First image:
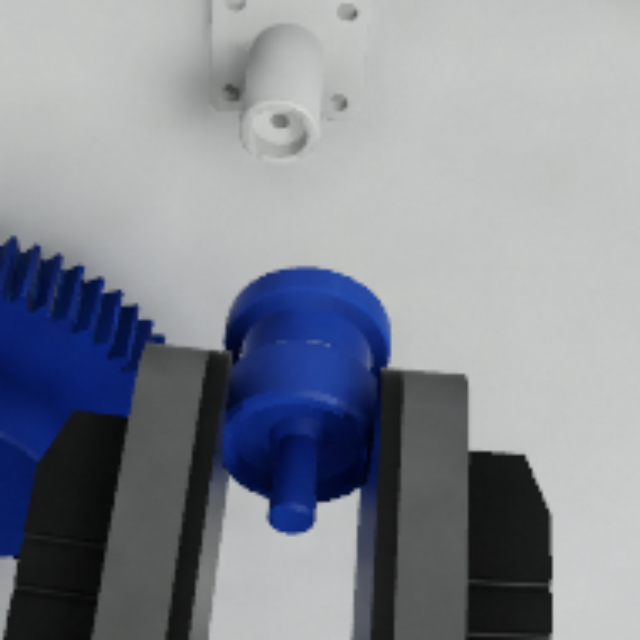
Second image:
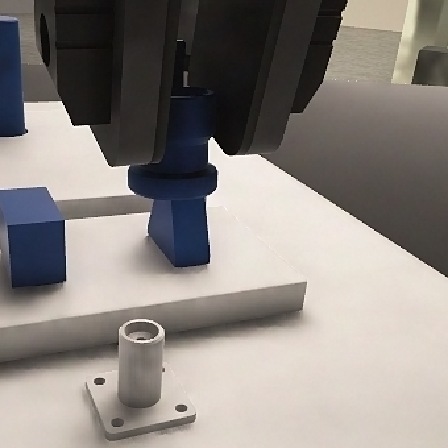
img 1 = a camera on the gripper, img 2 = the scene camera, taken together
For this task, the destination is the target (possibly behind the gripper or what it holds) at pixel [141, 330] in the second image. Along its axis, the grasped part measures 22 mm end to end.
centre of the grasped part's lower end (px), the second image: (172, 188)
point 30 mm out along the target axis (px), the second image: (147, 171)
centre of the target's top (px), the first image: (278, 134)
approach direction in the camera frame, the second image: [-0.08, 0.88, 0.47]
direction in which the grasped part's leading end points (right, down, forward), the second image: [-0.02, 0.91, 0.41]

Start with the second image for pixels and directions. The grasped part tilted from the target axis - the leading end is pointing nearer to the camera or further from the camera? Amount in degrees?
3.9° nearer

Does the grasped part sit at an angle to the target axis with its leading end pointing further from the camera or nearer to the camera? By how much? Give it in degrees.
3.9° nearer
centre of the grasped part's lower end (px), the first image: (308, 327)
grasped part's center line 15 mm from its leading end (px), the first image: (297, 450)

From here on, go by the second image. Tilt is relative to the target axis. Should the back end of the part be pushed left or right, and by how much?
Right, 2.9°
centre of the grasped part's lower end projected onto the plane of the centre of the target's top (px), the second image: (165, 327)

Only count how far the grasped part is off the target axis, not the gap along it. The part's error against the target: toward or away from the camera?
Away

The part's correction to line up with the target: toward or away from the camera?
Toward
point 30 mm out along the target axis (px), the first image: (256, 347)
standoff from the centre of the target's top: 27 mm
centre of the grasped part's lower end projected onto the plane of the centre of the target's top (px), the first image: (321, 139)
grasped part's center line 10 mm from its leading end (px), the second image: (173, 125)

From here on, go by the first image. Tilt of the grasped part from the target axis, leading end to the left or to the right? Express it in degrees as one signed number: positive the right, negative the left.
1.3

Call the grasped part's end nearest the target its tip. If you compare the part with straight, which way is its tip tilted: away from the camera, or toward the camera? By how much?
Away from the camera, 4.7 degrees

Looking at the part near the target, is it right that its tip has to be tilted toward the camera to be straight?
Yes
